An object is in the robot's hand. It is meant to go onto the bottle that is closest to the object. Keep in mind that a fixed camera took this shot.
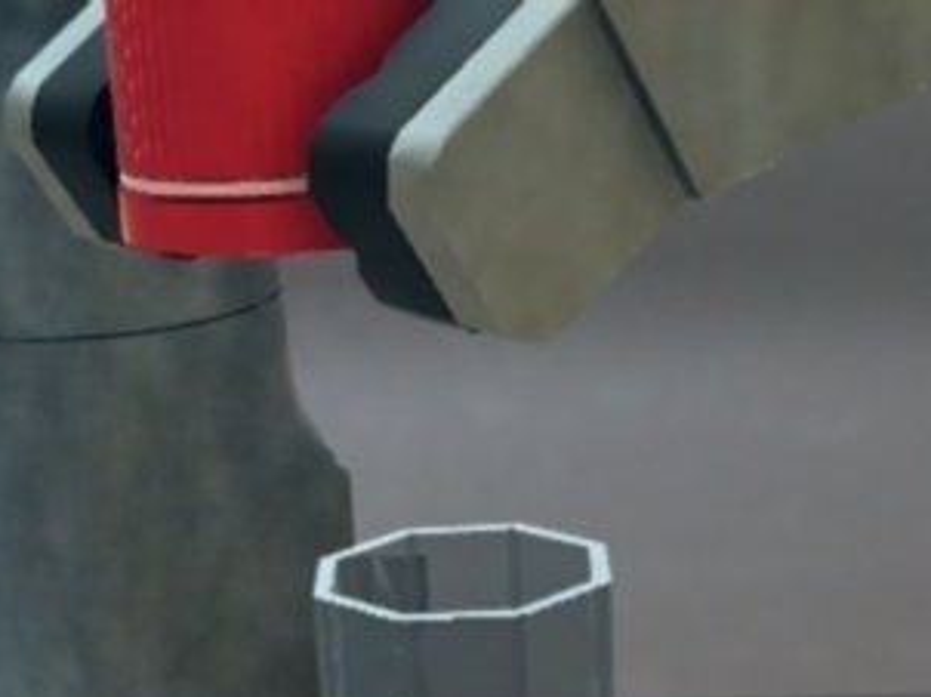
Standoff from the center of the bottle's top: 30.1 mm
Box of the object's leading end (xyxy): [123, 186, 521, 262]
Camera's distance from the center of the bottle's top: 19.6 cm

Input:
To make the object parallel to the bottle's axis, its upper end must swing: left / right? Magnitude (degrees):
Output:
Right, 1 degree

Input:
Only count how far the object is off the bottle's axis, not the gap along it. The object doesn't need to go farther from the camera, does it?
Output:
Yes, it does.
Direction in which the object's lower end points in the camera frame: [0.10, 0.92, 0.37]
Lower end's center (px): (321, 222)
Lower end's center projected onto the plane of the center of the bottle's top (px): (345, 582)
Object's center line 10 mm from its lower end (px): (311, 92)

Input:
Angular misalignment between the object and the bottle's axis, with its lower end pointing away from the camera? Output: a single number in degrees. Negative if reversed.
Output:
0
